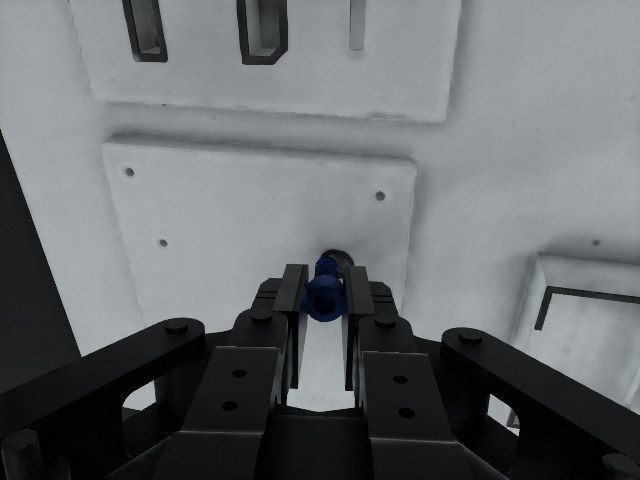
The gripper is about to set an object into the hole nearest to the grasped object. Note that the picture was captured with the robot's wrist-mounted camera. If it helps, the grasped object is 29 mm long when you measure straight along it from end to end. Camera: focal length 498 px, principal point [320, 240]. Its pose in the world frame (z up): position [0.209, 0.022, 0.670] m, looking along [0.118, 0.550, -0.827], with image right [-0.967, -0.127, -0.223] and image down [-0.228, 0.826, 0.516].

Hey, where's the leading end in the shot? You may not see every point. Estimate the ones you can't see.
[326, 265]
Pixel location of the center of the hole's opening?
[337, 264]
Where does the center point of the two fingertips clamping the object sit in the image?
[324, 302]
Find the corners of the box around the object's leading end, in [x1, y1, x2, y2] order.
[315, 255, 338, 276]
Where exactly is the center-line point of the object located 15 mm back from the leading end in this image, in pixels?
[325, 284]
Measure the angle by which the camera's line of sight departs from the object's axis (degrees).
25 deg
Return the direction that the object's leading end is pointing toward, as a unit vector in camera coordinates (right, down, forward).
[0.03, -0.37, 0.93]
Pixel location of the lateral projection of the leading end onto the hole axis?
[335, 267]
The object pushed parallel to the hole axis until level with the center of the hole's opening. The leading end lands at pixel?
[327, 263]
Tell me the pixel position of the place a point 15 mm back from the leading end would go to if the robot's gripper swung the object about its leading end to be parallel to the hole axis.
[317, 291]
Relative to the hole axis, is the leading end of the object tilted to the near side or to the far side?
Far side
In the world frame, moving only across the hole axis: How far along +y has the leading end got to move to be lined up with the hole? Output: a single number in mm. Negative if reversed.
-0.4
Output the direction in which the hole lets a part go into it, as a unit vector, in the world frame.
[0.00, 0.00, -1.00]
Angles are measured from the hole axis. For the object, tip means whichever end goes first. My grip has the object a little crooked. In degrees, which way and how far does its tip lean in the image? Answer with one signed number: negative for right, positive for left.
8°
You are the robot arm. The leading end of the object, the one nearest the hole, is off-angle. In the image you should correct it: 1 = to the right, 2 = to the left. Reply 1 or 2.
1
